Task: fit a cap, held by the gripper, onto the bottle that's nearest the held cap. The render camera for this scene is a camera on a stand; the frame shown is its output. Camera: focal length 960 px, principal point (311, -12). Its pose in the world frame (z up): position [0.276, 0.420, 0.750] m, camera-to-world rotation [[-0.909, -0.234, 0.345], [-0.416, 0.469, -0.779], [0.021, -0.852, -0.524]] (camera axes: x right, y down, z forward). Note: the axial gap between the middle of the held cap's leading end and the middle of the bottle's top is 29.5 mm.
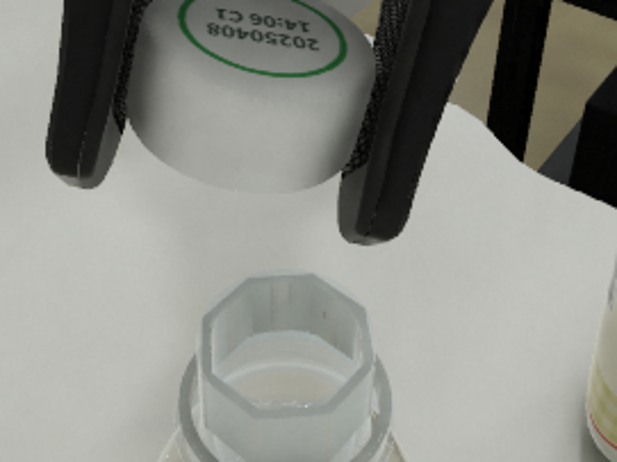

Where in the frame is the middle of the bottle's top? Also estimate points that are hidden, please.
(286, 337)
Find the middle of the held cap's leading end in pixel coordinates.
(241, 119)
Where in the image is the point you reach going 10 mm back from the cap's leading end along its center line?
(256, 57)
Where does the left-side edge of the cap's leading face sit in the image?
(125, 100)
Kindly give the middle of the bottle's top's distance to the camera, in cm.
14.4 cm
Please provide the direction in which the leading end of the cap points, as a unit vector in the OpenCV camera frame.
[-0.23, 0.87, 0.43]
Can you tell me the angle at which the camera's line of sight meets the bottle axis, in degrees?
38
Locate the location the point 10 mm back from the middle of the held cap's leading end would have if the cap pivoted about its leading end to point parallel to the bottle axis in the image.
(240, 59)
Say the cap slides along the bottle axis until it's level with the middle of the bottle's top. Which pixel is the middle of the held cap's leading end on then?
(244, 272)
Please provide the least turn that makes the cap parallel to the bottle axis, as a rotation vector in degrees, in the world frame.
[-10, 9, 0]
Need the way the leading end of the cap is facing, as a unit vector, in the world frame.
[0.15, 0.17, -0.97]
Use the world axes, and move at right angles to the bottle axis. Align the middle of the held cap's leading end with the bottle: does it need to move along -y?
no
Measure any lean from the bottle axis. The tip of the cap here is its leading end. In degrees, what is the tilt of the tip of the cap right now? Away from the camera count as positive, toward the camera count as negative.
-5°
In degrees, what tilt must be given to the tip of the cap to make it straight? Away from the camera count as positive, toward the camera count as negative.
+5°
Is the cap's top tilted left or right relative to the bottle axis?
right
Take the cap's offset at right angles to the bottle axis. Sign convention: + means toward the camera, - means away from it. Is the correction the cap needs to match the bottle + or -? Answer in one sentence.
The correction is +.
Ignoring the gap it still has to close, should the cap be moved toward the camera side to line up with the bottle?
Yes
